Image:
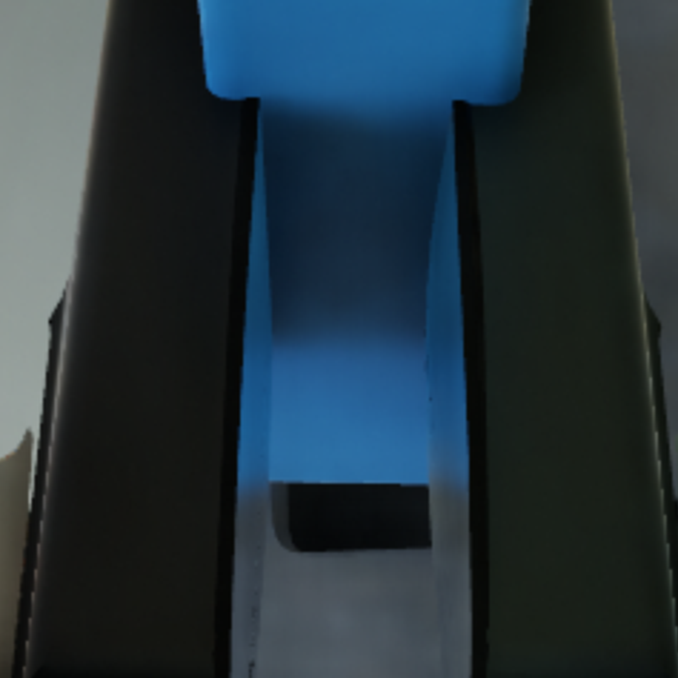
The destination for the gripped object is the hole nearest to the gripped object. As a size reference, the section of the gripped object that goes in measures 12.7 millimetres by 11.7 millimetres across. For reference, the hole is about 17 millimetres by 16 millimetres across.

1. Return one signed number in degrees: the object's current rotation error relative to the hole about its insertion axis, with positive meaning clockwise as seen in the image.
2.7
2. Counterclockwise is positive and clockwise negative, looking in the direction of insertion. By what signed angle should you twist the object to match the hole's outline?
+2.7°
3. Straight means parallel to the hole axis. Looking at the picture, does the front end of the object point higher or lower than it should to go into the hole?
lower
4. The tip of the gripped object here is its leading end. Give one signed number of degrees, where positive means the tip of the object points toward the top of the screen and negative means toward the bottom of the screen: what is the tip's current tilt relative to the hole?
-18.9
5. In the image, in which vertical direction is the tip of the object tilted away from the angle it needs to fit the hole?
Down
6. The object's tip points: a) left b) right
a
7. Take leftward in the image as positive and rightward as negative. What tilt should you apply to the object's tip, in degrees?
-1.6°
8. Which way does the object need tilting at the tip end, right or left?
Right
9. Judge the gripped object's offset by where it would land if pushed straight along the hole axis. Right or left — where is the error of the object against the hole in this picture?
Left
